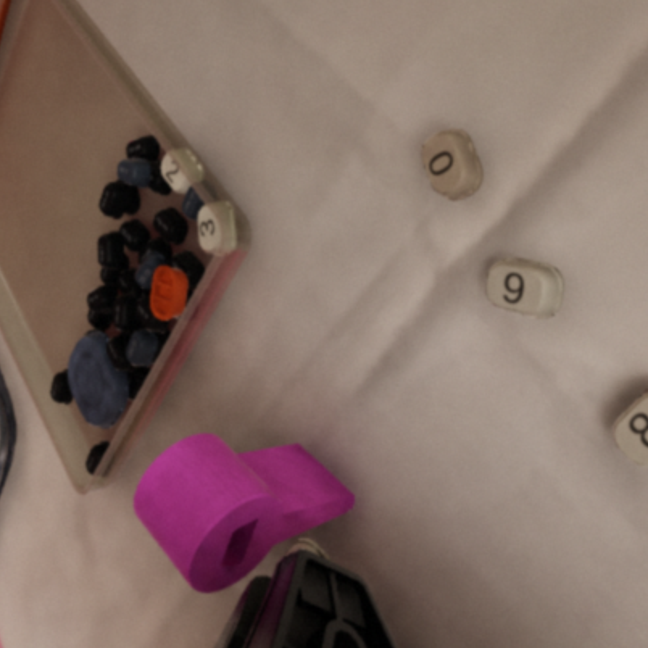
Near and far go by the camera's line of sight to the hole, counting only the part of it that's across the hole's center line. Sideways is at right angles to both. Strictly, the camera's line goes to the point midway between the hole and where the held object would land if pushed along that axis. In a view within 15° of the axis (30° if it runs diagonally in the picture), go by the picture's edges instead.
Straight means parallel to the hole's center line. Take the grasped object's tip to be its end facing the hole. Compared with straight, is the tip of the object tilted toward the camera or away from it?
The tip is tilted 21° toward the camera.
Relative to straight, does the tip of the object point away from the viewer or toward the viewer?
toward
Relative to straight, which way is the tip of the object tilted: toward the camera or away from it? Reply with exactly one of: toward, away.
toward
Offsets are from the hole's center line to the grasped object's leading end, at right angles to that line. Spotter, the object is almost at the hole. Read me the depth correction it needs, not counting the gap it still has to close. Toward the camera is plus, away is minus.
+3.4 mm
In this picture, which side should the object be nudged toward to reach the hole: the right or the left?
It should be nudged toward the left.
